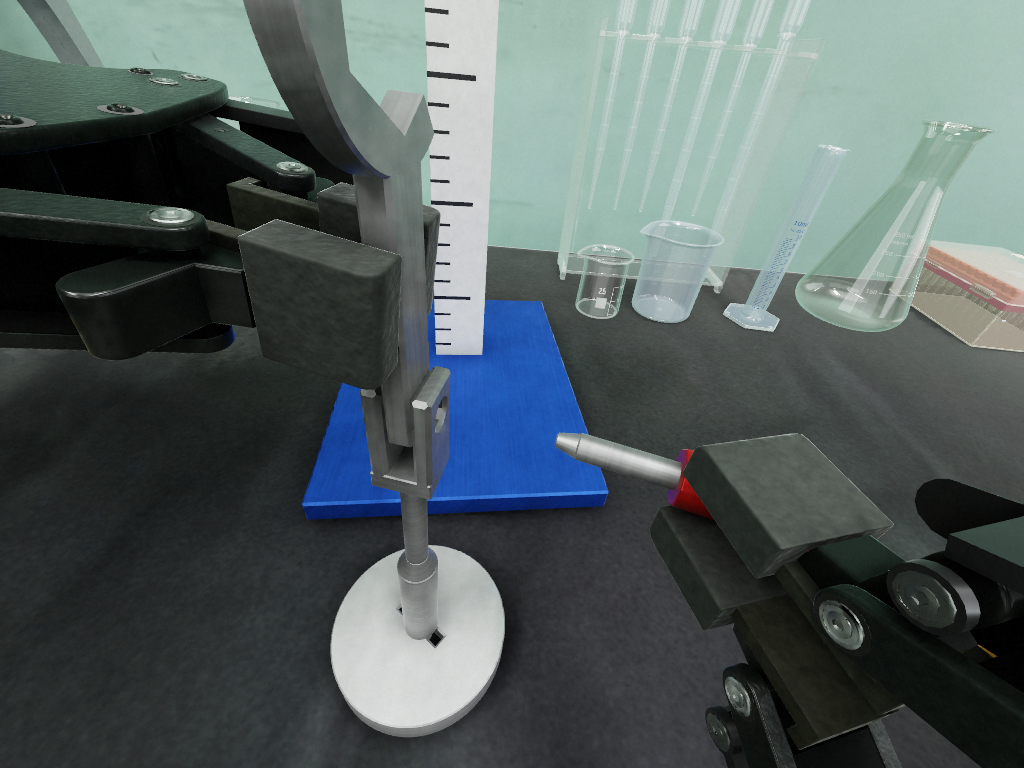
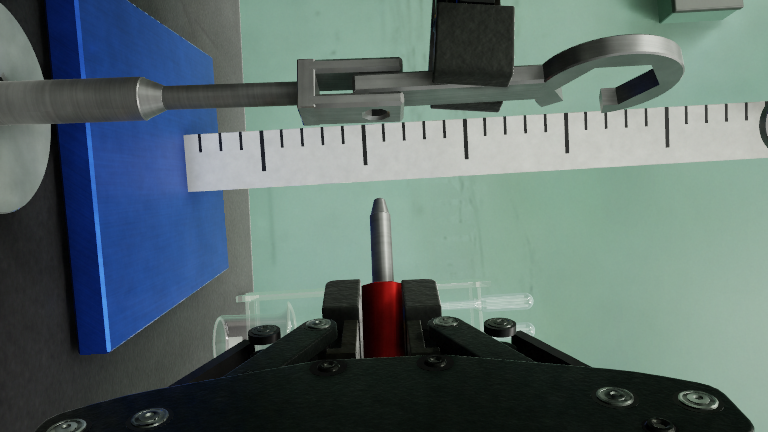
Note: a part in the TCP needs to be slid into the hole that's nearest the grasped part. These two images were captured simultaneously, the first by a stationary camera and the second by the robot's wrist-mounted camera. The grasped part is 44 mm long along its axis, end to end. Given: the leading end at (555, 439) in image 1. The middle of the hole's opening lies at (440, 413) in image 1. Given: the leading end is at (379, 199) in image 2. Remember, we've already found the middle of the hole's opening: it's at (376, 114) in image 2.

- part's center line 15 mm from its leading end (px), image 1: (637, 464)
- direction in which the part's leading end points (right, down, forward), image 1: [-0.94, -0.27, 0.19]
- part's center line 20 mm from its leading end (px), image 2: (383, 279)
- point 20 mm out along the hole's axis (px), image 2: (378, 191)
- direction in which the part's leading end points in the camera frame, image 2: [-0.04, -0.94, 0.35]
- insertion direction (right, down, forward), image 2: [-0.03, -0.97, 0.25]
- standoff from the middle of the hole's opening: 22 mm
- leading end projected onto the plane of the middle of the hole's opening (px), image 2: (376, 114)
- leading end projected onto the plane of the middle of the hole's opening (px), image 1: (441, 412)
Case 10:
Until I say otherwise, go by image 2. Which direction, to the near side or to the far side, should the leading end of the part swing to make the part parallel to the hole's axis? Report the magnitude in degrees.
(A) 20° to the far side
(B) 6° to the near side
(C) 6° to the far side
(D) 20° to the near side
B
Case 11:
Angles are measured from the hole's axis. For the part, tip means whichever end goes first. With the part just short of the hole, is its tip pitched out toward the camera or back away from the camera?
Back away from the camera
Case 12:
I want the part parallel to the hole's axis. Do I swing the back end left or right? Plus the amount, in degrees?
1° left
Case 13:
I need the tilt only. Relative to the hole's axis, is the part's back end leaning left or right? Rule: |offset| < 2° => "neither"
neither
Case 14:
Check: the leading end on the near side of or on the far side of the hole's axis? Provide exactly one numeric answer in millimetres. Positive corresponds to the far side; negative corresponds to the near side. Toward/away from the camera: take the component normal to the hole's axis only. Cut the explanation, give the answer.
0
